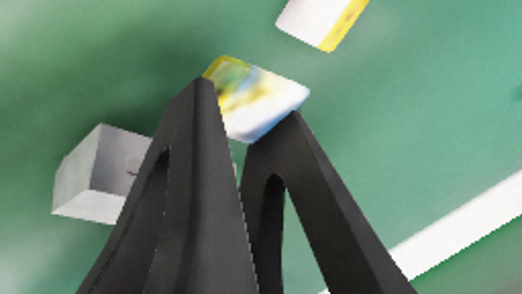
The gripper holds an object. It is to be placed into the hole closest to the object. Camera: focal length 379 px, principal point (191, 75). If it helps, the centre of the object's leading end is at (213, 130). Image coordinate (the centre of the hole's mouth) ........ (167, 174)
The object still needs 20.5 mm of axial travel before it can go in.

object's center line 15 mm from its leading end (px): (249, 93)
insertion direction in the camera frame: [-0.53, 0.44, 0.73]
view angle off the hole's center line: 32 degrees
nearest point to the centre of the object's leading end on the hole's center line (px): (209, 152)
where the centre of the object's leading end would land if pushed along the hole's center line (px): (172, 154)
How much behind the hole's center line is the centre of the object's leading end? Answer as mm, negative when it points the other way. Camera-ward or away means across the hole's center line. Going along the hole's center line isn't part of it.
4
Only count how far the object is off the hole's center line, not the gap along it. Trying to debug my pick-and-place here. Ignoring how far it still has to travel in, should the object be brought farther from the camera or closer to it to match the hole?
Closer
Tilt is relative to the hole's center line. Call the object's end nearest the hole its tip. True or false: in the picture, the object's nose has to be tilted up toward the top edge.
True
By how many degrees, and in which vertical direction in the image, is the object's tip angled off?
11° down
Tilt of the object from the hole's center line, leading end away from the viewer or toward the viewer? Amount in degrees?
6 degrees toward
